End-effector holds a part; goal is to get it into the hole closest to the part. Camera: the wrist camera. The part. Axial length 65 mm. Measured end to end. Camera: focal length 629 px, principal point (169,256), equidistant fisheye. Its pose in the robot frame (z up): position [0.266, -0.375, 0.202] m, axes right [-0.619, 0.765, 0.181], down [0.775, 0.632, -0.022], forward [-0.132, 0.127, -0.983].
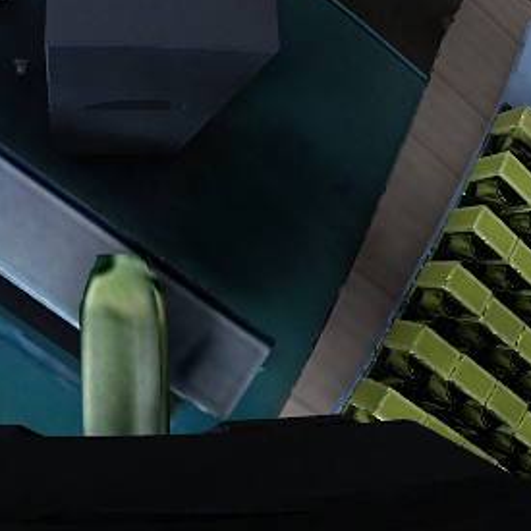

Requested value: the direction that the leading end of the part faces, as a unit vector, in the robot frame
[-0.76, -0.64, 0.10]
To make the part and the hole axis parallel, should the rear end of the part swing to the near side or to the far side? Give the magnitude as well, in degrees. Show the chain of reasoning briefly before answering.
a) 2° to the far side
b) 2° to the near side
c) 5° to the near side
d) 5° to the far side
If it were straight, the part would be seen about 89° from end-on
It's seen about 94° from end-on
Its rear end leans 94 - 89 = 5° to the far side, so its leading end points to the near side
So: c
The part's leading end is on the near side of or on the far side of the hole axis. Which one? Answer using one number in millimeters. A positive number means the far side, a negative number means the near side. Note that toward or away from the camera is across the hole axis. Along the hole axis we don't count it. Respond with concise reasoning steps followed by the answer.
Leading end at (122,253), hole at (137,105)
Gap along the axis ≈ 34.3 mm
Pushed straight in, it lands at (120,99)
Its miss has a component of 5.9 px to the near side
Scale that way ≈ 1.14 px/mm
Offset = 5.9 / 1.14 = 5.2 mm
So: -5.2
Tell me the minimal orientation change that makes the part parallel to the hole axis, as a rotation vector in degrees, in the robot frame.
[4, -5, 0]
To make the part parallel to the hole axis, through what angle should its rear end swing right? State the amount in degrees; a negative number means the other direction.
1
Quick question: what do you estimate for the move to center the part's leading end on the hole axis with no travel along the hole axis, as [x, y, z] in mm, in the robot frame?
[-2.8, 3.3, -4.7]
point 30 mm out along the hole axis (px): (139,234)
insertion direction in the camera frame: [-0.02, -1.00, 0.02]
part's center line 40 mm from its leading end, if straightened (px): (128,433)
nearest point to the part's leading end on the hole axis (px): (140,253)
